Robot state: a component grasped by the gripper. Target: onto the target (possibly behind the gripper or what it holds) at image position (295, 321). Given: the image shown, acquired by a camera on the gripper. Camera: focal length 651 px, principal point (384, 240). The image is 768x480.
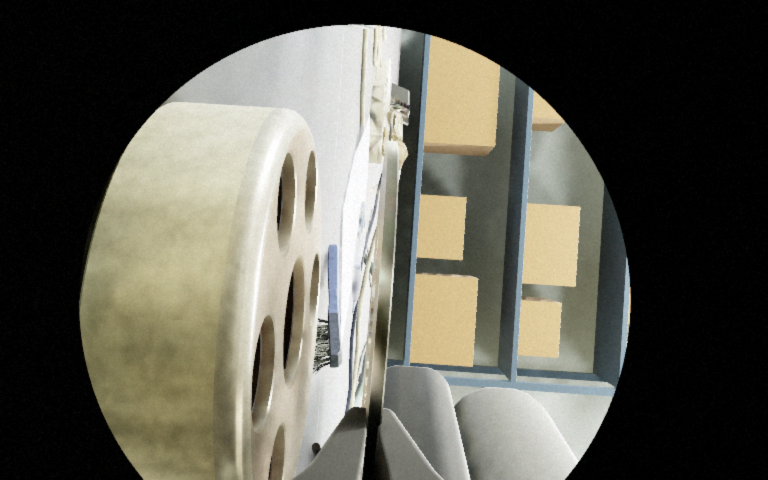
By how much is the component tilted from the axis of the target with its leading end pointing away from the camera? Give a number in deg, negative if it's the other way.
-3

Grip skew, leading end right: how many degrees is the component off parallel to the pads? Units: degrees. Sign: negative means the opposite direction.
-90

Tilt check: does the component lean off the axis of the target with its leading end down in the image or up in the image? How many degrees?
Up, 1°

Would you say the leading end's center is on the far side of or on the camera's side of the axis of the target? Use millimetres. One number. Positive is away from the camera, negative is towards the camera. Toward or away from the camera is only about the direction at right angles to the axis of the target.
-1

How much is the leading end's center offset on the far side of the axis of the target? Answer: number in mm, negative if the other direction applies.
-1

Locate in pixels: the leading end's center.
(370, 326)

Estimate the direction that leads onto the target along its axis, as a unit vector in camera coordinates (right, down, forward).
[-1.00, -0.06, 0.02]

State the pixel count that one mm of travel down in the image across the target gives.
4.0

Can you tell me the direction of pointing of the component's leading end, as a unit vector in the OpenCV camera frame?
[-1.00, -0.08, -0.03]

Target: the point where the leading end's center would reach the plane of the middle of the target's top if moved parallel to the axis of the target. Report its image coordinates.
(295, 321)
